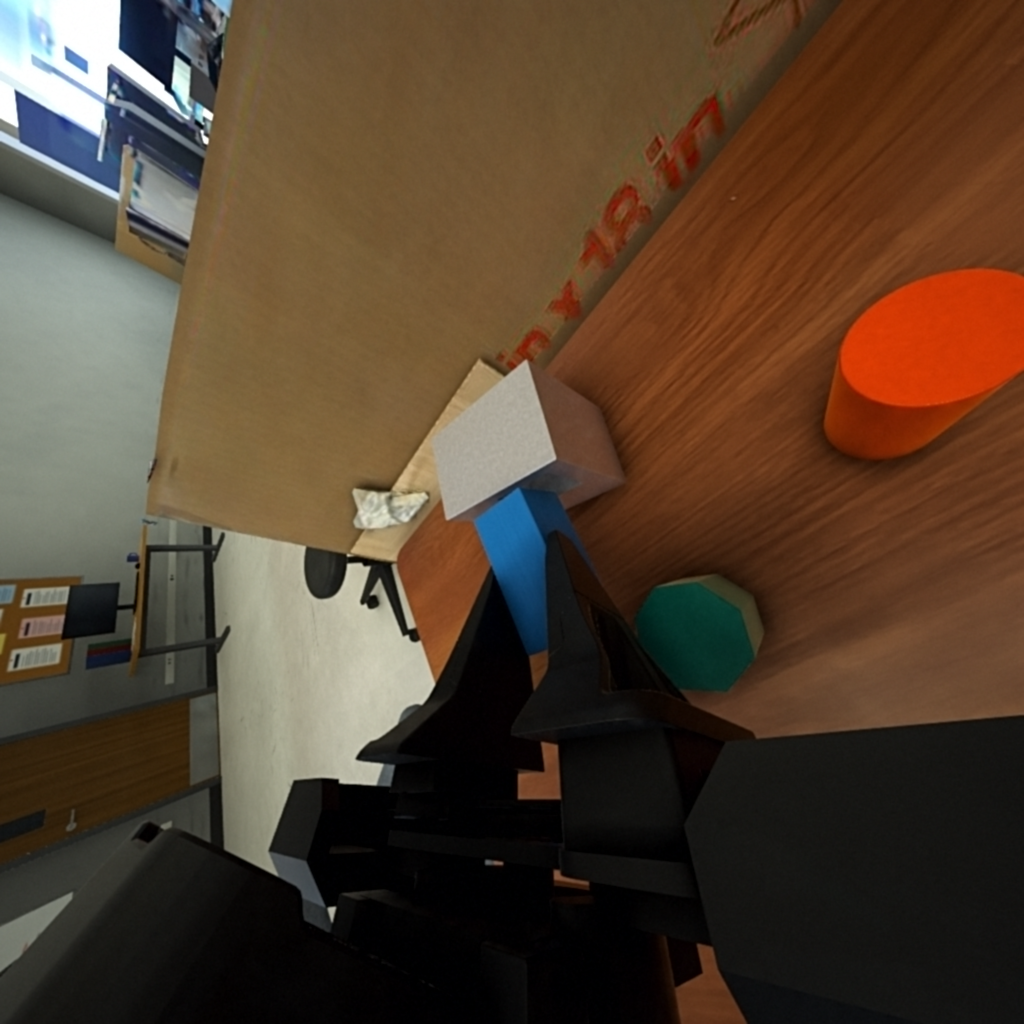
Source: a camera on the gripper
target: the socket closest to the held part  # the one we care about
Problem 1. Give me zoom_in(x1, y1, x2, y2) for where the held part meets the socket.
zoom_in(400, 410, 650, 660)
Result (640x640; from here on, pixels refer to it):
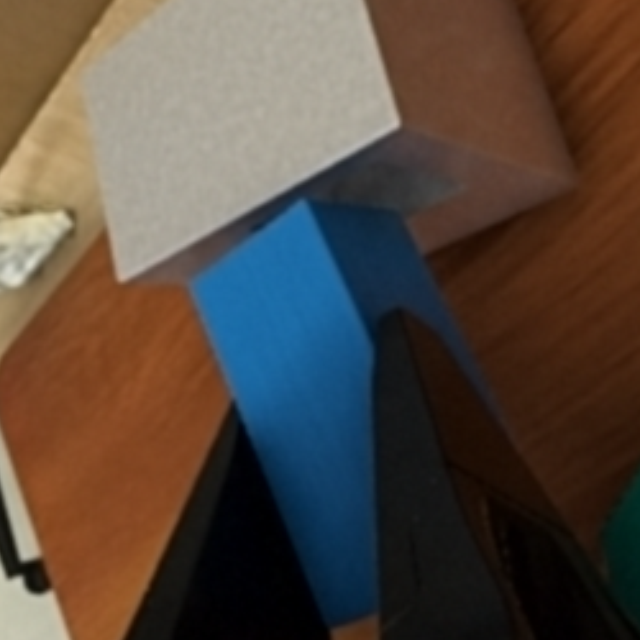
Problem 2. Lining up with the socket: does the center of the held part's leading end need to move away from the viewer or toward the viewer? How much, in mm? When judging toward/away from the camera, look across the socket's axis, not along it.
away, 6 mm
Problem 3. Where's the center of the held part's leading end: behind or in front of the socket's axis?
in front
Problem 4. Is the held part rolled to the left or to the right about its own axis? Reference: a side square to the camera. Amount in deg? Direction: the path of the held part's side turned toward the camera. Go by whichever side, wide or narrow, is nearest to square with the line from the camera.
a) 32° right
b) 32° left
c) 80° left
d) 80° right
b
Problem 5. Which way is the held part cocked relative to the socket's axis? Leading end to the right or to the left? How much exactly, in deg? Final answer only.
left, 10°
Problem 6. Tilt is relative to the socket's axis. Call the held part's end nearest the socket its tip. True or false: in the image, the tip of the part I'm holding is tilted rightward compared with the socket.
False
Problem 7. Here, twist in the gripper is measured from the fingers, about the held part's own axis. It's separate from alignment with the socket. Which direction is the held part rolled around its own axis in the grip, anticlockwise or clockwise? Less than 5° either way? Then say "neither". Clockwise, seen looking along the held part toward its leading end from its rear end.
neither
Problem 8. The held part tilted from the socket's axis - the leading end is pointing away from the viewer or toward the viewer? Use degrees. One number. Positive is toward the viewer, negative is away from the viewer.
-1
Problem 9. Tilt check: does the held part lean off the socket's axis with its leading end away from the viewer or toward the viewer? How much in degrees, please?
away, 1°
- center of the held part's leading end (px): (295, 243)
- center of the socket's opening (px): (361, 208)
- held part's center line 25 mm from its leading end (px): (354, 374)
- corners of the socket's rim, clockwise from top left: (246, 231), (376, 160), (471, 186), (349, 245)
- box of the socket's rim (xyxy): [246, 160, 471, 245]
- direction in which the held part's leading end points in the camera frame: [-0.39, -0.87, 0.30]
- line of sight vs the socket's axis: 71°
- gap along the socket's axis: 5 mm
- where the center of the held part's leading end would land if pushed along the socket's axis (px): (288, 217)
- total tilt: 10°
